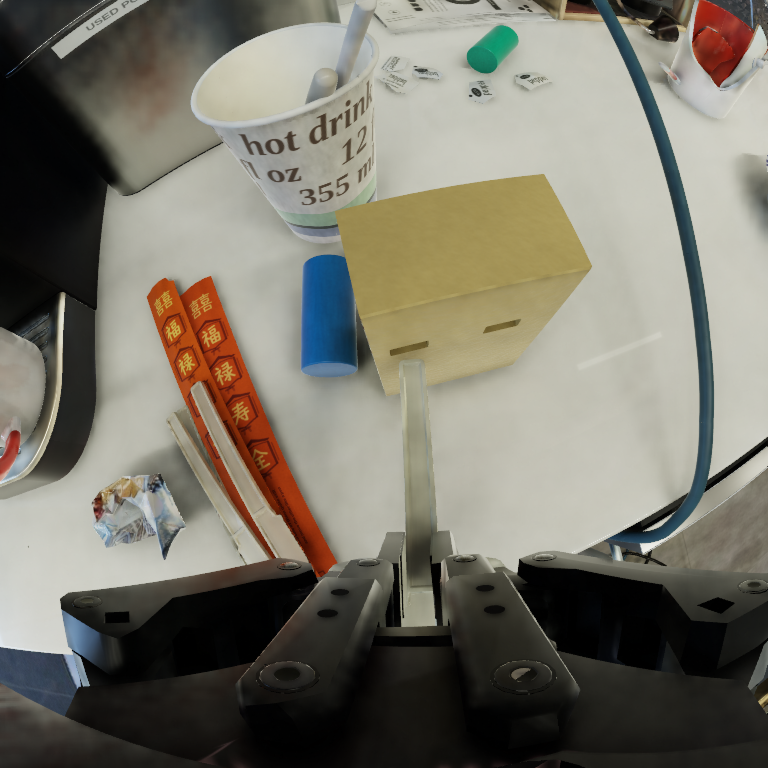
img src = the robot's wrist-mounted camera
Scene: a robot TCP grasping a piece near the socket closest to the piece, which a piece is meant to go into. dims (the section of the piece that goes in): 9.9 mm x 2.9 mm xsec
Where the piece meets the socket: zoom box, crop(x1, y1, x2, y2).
crop(370, 320, 520, 470)
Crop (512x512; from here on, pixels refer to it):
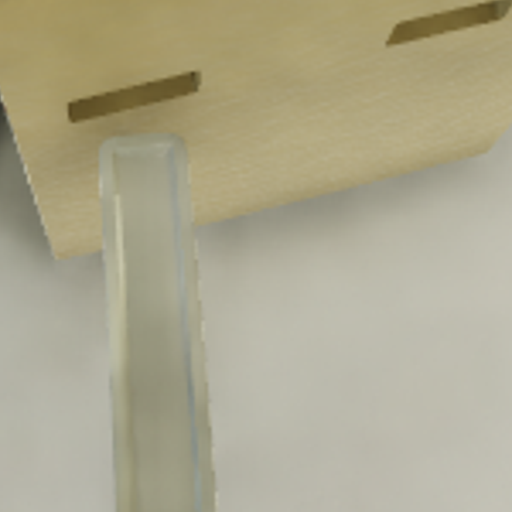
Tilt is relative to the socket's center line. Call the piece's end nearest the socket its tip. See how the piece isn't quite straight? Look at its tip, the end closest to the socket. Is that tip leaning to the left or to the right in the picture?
Right
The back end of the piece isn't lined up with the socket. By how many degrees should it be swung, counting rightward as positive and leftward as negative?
+11°
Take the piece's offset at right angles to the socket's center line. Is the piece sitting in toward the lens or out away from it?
out
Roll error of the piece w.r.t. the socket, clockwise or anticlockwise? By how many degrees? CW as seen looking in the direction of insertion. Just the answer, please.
1° anticlockwise
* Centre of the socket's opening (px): [134, 97]
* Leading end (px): [142, 137]
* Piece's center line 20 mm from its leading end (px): [154, 321]
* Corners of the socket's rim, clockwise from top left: [66, 102], [201, 69], [198, 92], [70, 123]
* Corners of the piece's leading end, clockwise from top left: [97, 137], [186, 131], [186, 138], [98, 144]
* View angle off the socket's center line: 72°
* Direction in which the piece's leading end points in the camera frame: [-0.05, -0.97, 0.23]
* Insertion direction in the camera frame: [-0.23, -0.94, 0.24]
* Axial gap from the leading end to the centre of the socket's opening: 3.1 mm
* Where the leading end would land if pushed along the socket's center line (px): [134, 111]
